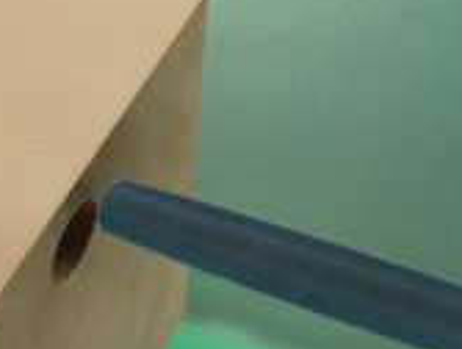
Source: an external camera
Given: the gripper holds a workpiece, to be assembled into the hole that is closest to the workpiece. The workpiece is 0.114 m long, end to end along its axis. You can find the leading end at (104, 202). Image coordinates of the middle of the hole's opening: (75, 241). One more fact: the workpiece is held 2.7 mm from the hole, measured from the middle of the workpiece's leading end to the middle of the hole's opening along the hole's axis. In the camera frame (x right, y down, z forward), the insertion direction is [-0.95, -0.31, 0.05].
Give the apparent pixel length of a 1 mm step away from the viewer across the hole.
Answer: 3.3

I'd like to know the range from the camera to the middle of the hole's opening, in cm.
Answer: 8.9 cm

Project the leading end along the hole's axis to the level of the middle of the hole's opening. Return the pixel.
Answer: (77, 192)

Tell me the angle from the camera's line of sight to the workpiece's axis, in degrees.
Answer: 75.0°

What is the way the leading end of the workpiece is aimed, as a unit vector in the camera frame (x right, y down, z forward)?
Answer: [-0.95, -0.32, 0.02]

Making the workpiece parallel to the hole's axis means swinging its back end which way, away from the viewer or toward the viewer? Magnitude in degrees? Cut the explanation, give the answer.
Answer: toward, 1.8°

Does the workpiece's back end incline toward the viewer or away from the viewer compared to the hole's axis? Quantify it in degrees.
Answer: away, 1.8°

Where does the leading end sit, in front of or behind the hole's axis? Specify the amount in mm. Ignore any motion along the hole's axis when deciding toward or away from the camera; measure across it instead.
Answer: in front, 4.9 mm

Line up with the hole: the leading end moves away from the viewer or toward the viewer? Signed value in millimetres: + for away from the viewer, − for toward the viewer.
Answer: 4.9

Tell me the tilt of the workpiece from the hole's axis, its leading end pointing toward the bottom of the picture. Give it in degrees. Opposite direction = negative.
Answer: 0.4

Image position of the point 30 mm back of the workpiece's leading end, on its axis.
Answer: (416, 307)
